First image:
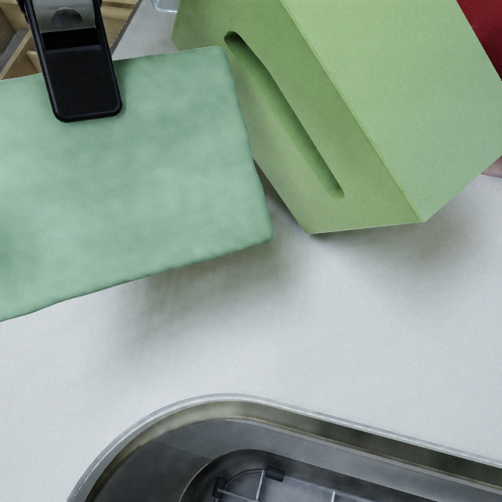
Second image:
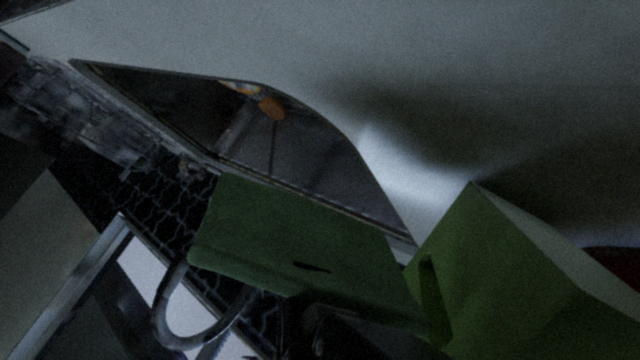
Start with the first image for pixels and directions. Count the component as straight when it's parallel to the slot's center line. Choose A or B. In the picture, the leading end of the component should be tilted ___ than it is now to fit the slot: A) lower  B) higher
B
